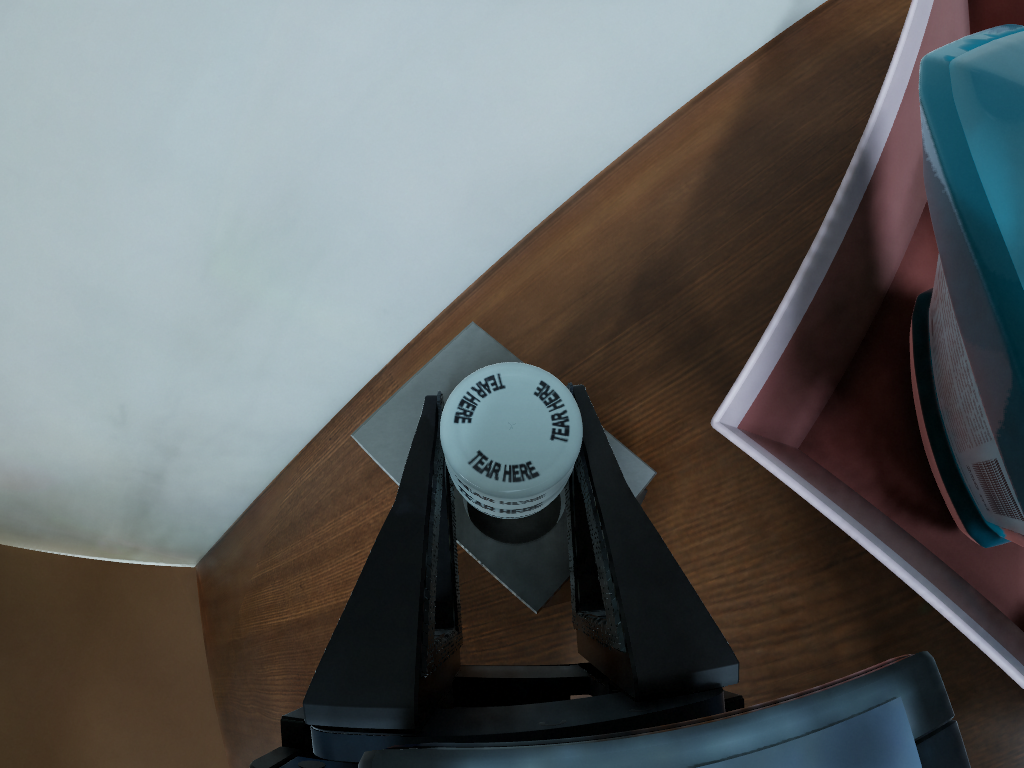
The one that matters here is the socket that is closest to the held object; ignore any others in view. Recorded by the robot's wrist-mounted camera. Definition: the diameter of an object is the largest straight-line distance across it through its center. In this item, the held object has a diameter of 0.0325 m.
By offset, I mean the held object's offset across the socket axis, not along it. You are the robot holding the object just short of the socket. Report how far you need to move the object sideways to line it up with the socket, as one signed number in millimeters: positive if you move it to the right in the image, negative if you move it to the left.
+1.9 mm
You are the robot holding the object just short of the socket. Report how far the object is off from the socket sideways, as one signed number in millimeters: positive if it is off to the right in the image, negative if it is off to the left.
-1.9 mm
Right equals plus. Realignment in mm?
1.9 mm
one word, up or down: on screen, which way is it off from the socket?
up
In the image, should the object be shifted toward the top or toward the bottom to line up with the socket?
Toward the bottom
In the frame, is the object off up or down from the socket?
up
